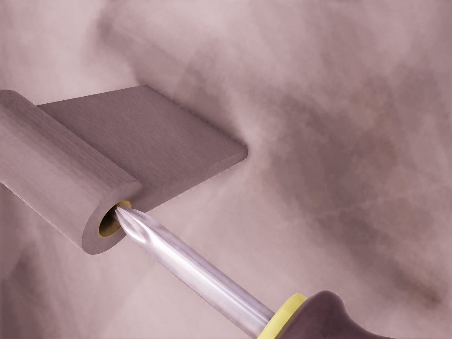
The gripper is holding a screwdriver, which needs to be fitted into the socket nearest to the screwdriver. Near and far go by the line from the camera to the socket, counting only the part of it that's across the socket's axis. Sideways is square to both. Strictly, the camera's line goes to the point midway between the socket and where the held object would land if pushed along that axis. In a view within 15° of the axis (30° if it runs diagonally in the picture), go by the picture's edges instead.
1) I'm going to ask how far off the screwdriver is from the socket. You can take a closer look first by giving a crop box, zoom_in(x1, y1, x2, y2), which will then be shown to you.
zoom_in(50, 130, 220, 300)
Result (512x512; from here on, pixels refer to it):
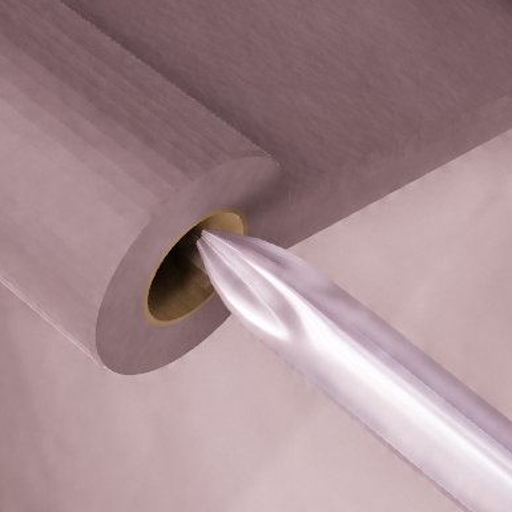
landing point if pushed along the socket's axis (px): [202, 234]
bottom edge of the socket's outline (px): [154, 318]

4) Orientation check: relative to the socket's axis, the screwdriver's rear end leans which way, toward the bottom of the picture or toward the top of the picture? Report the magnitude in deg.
1° down

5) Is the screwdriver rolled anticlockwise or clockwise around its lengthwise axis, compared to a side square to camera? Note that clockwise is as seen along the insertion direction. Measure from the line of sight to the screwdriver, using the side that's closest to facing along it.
anticlockwise
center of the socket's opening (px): [197, 266]

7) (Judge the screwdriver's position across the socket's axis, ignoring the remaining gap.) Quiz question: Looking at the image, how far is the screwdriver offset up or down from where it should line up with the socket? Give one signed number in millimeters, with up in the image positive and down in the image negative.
+2 mm

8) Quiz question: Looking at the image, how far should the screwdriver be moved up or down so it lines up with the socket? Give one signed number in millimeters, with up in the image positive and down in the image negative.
-2 mm

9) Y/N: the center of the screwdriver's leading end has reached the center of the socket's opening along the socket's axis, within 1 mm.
yes
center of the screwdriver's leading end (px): [204, 236]

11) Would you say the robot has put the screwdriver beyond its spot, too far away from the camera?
No

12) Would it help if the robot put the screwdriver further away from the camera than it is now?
Yes
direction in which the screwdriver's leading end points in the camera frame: [-0.76, -0.53, 0.37]
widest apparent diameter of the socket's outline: 133 px
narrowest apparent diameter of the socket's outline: 60 px
